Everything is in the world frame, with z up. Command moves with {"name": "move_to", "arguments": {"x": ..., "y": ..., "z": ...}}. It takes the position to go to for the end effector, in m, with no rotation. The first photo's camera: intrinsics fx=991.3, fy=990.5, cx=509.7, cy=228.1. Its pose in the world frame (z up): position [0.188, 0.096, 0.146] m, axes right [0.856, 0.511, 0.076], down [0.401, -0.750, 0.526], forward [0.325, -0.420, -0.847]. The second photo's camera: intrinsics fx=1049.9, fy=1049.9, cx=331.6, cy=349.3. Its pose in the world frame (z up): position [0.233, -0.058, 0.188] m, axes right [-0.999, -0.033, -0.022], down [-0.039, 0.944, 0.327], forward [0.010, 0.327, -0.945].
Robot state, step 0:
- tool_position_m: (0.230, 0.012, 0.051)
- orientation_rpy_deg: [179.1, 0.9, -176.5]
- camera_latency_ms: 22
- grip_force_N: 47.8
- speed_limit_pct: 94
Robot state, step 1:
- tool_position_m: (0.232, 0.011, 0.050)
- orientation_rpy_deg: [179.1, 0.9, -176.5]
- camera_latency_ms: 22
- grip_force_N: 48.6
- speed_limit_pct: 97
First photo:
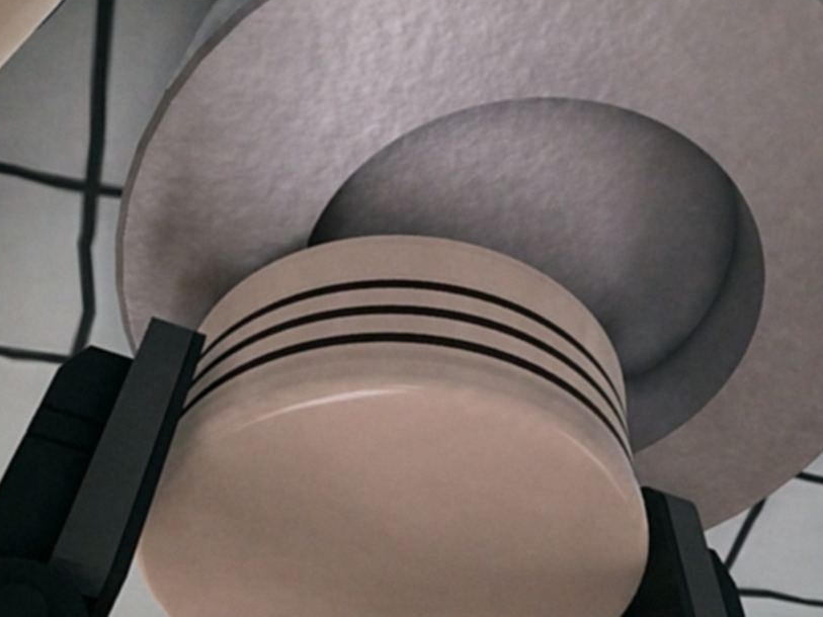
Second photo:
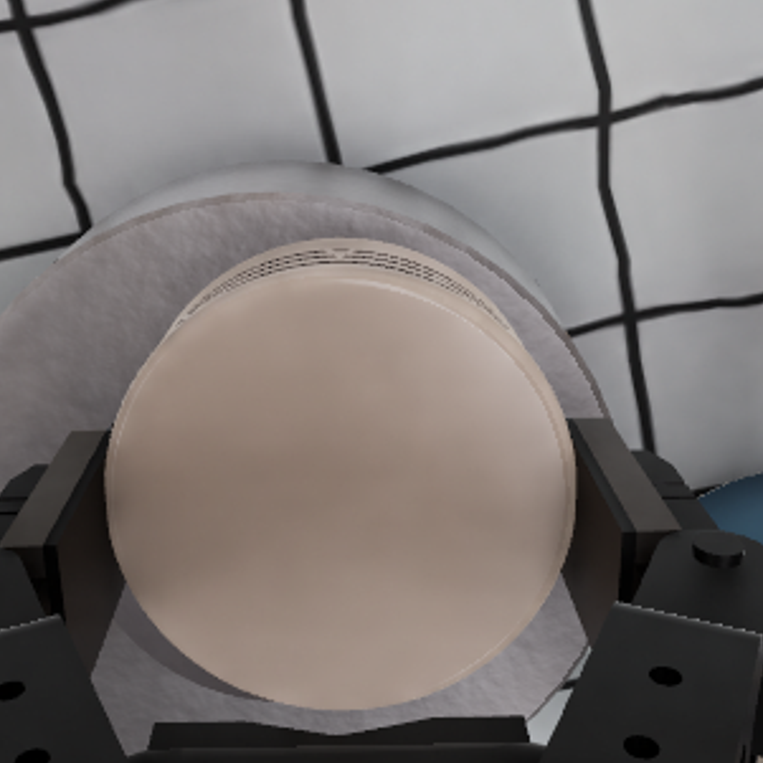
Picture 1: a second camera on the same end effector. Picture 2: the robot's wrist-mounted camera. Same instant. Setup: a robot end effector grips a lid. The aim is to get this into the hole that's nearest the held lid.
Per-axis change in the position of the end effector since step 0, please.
(0.002, -0.001, -0.001)
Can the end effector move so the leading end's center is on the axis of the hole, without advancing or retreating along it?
{"name": "move_to", "arguments": {"x": 0.242, "y": 0.032, "z": 0.050}}
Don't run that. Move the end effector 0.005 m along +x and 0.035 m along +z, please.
{"name": "move_to", "arguments": {"x": 0.237, "y": 0.011, "z": 0.085}}
